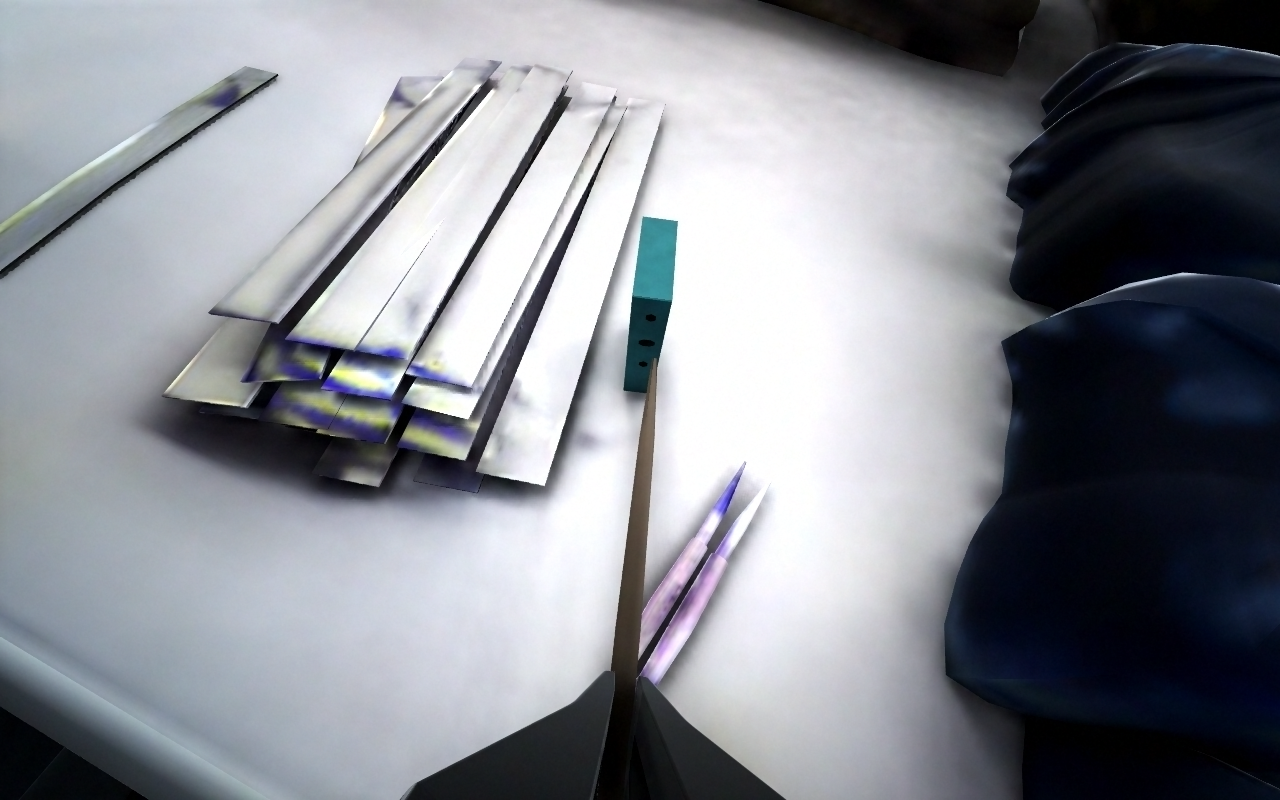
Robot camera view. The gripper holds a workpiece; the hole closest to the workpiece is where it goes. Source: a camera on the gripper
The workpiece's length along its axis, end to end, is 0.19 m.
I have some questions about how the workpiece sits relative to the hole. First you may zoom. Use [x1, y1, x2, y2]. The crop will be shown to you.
[560, 300, 710, 450]
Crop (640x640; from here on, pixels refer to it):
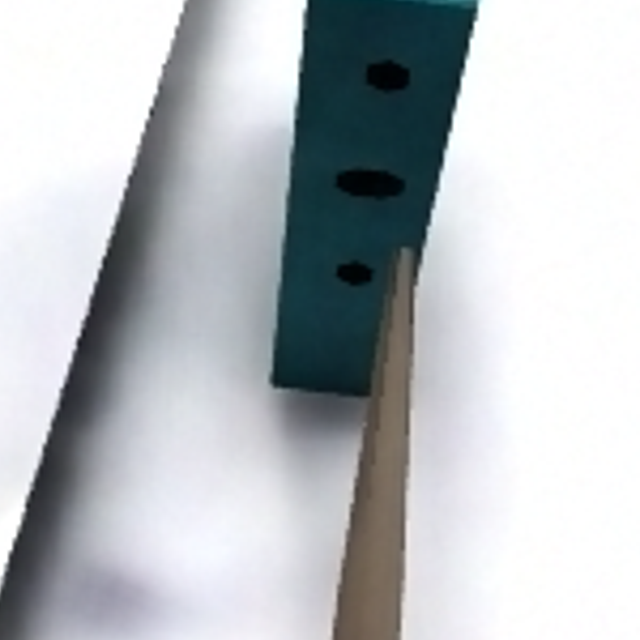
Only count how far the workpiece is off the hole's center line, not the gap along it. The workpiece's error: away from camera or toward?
Toward the camera.
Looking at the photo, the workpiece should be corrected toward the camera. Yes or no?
No
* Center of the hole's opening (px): (369, 183)
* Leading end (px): (403, 255)
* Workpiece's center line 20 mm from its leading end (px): (385, 440)
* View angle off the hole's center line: 53°
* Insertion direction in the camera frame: [0.09, -0.87, 0.48]
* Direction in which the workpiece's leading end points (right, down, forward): [0.10, -0.88, 0.47]
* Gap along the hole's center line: 11 mm
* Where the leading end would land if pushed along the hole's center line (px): (411, 165)
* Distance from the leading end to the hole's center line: 5 mm
